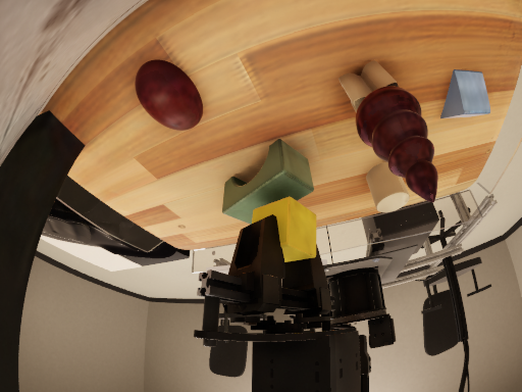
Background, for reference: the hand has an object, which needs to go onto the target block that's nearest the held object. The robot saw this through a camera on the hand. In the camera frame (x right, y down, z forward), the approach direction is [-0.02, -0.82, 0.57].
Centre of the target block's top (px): (265, 203)
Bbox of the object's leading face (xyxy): [252, 194, 317, 224]
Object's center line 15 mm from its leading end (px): (284, 233)
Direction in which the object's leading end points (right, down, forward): [0.09, -0.86, 0.50]
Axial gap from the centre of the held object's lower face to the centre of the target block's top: 8.8 mm
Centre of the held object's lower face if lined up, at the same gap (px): (265, 215)
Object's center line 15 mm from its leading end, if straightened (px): (287, 233)
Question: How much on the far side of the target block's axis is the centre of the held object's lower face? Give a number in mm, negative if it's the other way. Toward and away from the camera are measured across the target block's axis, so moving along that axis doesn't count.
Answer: -2.8
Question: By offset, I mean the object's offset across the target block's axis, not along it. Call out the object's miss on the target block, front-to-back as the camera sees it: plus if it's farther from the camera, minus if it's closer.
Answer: -2.8 mm
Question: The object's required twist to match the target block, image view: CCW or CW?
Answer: CCW
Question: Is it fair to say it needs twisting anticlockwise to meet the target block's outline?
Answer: Yes
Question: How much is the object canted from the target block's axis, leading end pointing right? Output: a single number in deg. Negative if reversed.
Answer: 7
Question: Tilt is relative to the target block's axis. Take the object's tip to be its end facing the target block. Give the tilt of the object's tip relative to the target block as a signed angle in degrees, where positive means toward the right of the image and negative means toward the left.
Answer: +7°
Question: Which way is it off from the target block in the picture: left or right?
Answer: Right
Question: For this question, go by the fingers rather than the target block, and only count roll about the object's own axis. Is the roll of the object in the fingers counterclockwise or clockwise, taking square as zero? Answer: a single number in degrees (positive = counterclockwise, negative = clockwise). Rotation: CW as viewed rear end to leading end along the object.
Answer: -2
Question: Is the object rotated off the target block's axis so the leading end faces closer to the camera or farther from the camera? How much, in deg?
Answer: 4° closer
